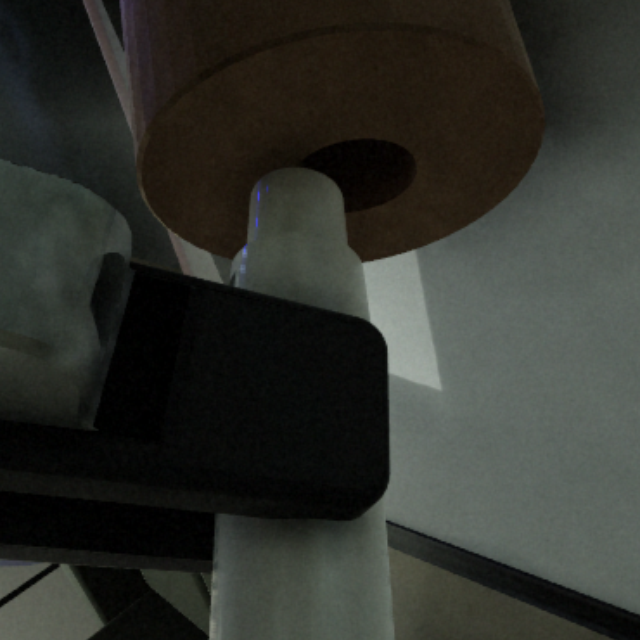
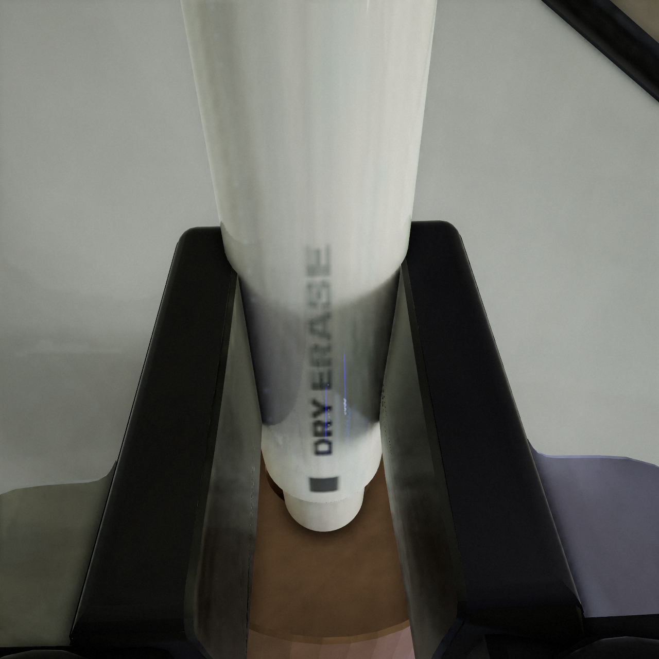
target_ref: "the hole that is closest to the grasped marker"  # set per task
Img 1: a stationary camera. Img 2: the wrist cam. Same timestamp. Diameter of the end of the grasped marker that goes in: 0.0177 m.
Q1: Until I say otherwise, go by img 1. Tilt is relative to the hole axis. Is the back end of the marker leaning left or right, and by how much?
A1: Left, 6.2°

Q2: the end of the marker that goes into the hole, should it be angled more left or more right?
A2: left

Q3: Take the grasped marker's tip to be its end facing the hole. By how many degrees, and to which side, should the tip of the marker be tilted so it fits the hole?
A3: 6.2° to the left

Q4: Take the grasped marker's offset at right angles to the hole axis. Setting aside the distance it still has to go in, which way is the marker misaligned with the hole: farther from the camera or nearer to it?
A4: Nearer

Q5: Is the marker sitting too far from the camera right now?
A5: No

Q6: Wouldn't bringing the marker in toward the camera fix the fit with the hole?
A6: No

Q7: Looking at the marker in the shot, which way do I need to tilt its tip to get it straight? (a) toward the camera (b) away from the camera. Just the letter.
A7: a

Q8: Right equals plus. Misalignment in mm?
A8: -8.8 mm

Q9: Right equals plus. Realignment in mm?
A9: 8.8 mm

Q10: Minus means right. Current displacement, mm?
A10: 8.8 mm
